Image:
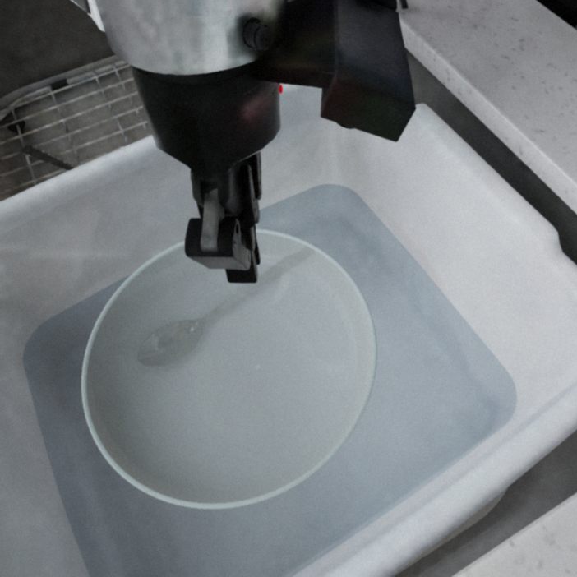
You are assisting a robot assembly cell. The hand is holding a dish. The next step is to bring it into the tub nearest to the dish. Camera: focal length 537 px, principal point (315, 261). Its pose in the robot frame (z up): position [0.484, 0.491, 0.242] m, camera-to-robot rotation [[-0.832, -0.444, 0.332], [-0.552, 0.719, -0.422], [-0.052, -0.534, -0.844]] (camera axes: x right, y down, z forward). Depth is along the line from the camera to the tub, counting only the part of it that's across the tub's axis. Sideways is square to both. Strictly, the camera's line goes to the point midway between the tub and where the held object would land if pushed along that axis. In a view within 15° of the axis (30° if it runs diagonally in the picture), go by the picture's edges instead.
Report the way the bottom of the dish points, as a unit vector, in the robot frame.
[-0.02, -0.02, -1.00]
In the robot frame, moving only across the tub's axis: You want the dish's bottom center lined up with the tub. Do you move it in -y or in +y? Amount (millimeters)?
-y, 15.8 mm
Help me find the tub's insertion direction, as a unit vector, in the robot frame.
[0.00, 0.00, -1.00]
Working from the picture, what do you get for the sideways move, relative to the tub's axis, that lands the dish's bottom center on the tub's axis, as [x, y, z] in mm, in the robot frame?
[4.8, -15.8, 0.0]
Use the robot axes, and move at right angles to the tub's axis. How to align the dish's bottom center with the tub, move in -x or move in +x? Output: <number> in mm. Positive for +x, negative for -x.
4.8
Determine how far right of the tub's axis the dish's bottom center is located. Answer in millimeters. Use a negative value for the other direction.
-11.0
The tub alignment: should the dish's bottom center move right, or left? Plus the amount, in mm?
right, 11.0 mm
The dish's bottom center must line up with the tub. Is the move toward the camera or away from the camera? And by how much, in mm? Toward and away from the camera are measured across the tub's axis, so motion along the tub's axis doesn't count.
away, 12.3 mm
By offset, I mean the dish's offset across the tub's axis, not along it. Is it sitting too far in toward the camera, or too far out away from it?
Too far in toward the camera
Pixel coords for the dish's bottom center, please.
(247, 384)
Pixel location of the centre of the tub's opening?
(255, 364)
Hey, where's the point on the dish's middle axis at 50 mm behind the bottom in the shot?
(233, 358)
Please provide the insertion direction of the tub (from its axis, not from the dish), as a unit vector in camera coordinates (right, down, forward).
[0.05, 0.53, 0.84]
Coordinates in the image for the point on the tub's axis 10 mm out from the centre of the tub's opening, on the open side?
(253, 359)
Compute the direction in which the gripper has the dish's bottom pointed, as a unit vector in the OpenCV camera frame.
[0.07, 0.53, 0.84]
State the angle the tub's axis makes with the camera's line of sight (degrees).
23°
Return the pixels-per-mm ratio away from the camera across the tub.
1.2
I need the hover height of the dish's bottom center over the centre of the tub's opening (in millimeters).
3.3 mm
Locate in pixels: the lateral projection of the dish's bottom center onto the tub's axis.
(255, 363)
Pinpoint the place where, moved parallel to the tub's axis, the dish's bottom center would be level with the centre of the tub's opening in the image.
(248, 385)
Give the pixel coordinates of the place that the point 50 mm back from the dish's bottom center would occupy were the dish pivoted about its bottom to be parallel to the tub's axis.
(235, 357)
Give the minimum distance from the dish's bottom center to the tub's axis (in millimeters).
16.5 mm
